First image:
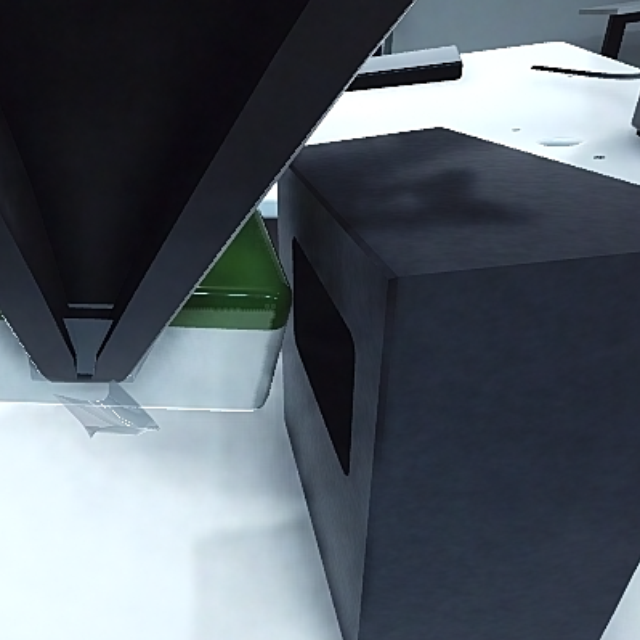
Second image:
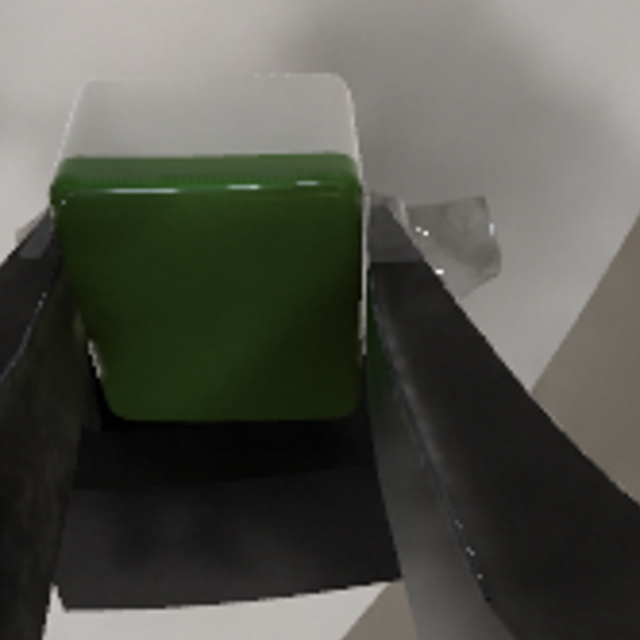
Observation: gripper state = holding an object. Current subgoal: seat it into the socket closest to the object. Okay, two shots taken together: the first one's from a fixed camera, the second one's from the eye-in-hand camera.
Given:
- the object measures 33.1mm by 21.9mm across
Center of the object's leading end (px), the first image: (262,291)
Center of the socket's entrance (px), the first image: (316,341)
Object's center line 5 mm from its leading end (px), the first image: (230,289)
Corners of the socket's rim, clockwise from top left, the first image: (292,232), (356,341), (348,486), (294,340)
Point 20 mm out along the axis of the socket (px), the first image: (186,352)
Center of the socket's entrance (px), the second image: (197,374)
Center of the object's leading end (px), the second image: (235,365)
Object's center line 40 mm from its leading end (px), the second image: (208,151)
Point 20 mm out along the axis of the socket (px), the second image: (186,270)
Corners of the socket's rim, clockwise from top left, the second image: (85,332), (298,318), (324,413), (80,432)
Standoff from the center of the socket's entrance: 7.1 mm
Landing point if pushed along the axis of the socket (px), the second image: (238,400)
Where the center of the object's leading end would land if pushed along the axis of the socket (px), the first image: (307,286)
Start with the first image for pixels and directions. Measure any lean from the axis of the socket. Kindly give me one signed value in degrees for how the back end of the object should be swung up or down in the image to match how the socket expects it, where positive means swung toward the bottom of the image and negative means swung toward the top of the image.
+8°
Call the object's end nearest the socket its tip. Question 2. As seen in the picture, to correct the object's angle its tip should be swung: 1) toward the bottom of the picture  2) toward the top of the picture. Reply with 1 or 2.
2
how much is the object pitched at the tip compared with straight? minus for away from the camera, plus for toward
-8°
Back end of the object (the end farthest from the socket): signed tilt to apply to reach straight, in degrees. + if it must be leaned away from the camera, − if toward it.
8°
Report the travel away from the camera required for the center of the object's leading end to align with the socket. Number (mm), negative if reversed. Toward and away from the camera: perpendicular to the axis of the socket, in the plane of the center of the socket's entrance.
-1.1
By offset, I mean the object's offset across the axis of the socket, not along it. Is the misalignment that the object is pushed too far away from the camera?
Yes
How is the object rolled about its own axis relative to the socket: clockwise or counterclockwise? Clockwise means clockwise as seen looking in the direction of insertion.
Clockwise
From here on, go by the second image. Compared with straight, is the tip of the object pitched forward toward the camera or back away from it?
The tip is pitched back away from the camera.
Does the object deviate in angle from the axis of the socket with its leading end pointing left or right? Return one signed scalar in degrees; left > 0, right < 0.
-2
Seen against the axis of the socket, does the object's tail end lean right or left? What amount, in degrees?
Left, 2°
